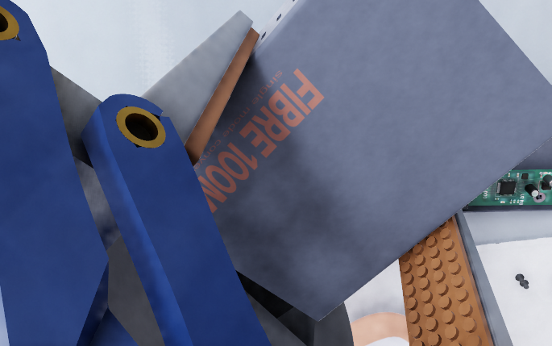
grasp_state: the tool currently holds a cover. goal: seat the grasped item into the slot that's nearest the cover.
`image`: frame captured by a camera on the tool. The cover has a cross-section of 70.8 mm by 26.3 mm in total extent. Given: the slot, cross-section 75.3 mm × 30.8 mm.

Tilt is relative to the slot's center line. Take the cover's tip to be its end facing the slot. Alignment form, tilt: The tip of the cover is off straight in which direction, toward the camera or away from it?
The tip is off straight by 2° away from the camera.

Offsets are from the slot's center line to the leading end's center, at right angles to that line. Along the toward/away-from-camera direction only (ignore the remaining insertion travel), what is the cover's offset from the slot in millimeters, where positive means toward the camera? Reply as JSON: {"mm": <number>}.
{"mm": 15}

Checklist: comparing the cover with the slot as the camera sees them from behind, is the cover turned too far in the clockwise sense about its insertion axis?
No

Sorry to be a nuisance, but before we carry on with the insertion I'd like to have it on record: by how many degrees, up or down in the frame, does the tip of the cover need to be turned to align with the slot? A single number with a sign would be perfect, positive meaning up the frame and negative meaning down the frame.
+5°
